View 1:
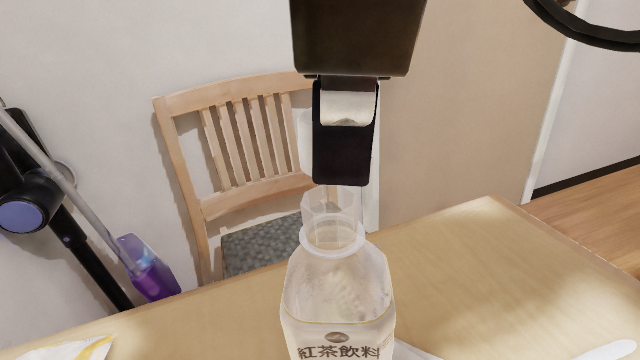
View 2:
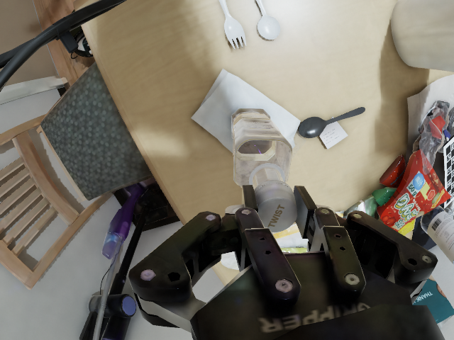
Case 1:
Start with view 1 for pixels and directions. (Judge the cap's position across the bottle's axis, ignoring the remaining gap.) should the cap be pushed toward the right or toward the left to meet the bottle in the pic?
toward the left
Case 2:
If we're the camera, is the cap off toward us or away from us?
away from us
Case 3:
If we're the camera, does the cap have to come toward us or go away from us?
toward us
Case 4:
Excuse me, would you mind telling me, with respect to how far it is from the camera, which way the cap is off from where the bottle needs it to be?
Too far from the camera
